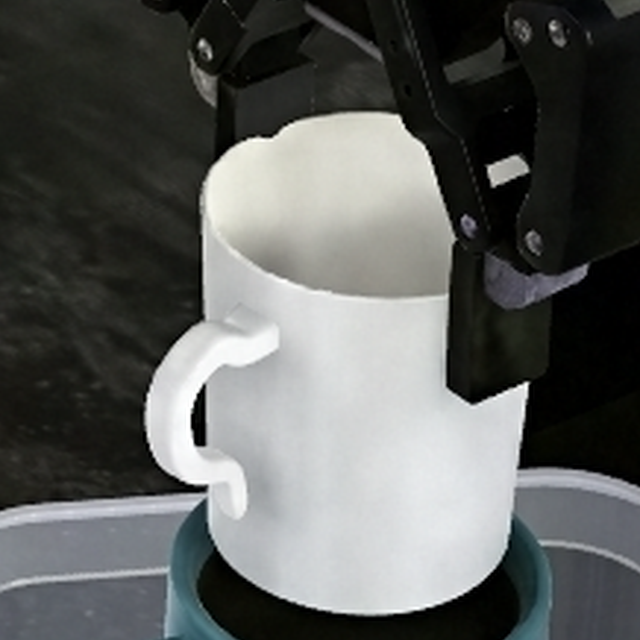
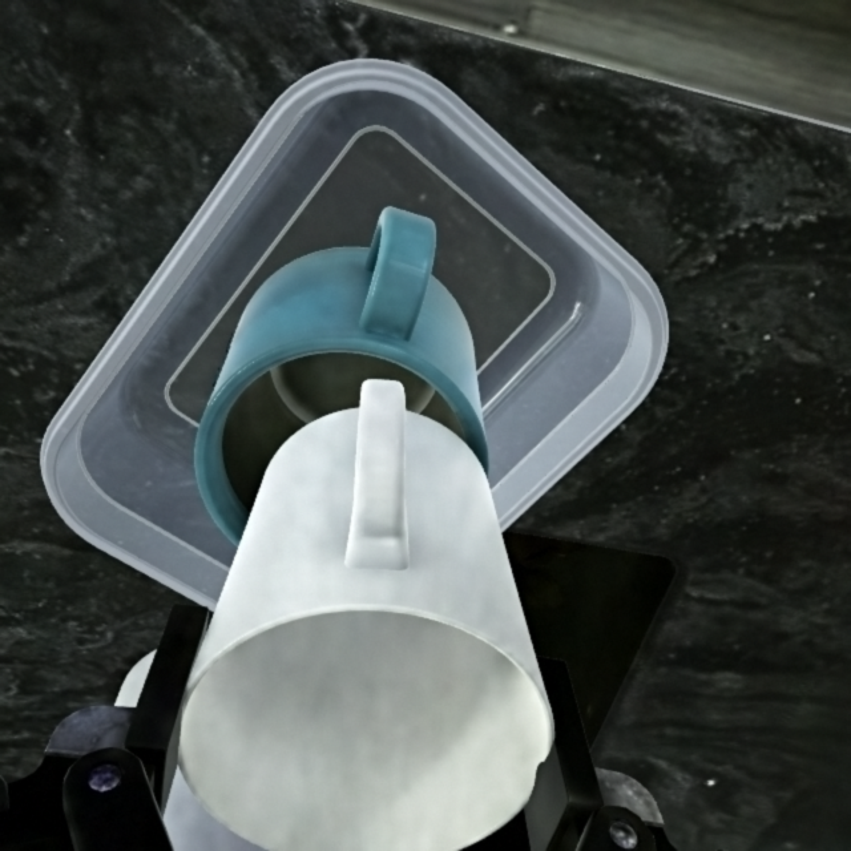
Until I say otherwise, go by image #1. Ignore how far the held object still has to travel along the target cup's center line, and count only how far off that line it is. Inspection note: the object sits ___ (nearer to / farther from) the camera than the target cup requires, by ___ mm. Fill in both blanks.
Farther from, 13.9 mm

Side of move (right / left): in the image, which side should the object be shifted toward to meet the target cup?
Right
